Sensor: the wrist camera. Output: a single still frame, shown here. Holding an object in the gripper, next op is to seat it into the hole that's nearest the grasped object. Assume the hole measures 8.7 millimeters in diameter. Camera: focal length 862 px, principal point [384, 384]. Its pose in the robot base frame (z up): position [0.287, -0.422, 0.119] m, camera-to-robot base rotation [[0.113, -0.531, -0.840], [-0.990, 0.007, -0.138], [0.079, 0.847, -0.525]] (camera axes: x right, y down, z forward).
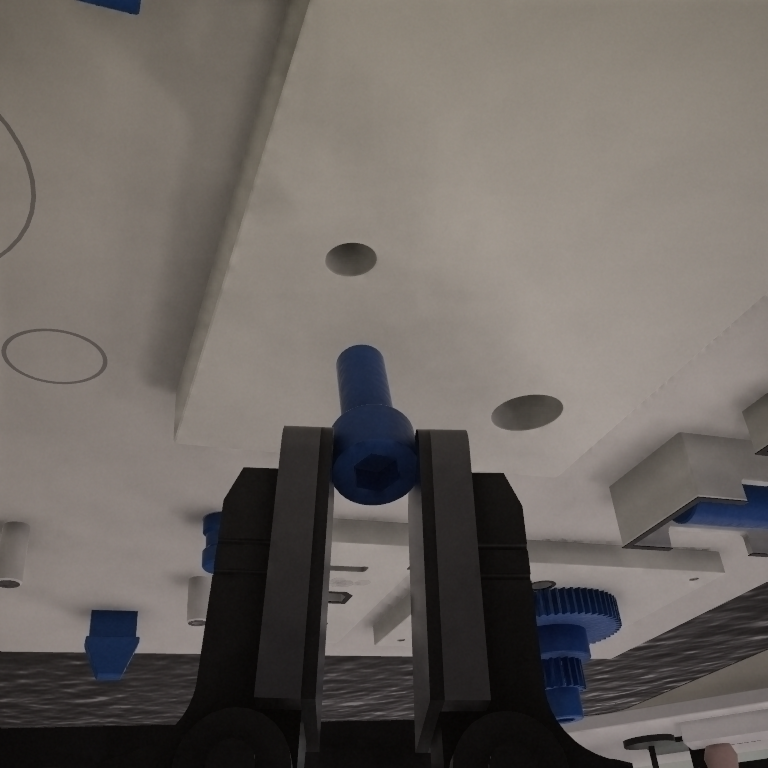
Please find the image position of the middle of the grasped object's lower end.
[360, 363]
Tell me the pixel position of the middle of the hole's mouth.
[351, 260]
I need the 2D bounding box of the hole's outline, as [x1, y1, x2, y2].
[326, 244, 375, 276]
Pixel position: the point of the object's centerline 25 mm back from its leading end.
[375, 465]
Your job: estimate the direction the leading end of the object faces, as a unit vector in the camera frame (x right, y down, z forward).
[-0.10, -0.58, 0.81]
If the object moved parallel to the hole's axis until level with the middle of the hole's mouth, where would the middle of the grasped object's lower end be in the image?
[351, 254]
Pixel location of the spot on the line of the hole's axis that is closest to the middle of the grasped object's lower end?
[359, 368]
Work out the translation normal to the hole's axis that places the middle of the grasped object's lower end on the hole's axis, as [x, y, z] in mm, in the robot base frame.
[-1.7, 0.0, 0.0]
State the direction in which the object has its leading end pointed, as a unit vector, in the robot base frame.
[-0.38, -0.01, -0.92]
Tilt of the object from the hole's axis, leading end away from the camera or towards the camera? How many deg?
Away, 22°
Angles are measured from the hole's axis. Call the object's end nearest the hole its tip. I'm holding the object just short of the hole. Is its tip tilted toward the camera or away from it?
Away from the camera.
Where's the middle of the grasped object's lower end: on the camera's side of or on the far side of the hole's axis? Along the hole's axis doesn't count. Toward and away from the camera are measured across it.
Camera's side
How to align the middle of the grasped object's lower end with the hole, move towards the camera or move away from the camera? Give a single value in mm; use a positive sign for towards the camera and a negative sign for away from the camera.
-1.7
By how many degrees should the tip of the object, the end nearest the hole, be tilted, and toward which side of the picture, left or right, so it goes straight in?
2° to the right
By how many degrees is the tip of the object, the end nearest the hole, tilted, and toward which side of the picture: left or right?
2° to the left
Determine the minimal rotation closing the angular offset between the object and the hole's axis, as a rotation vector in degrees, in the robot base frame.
[1, -22, 0]
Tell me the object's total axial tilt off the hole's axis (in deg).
22°
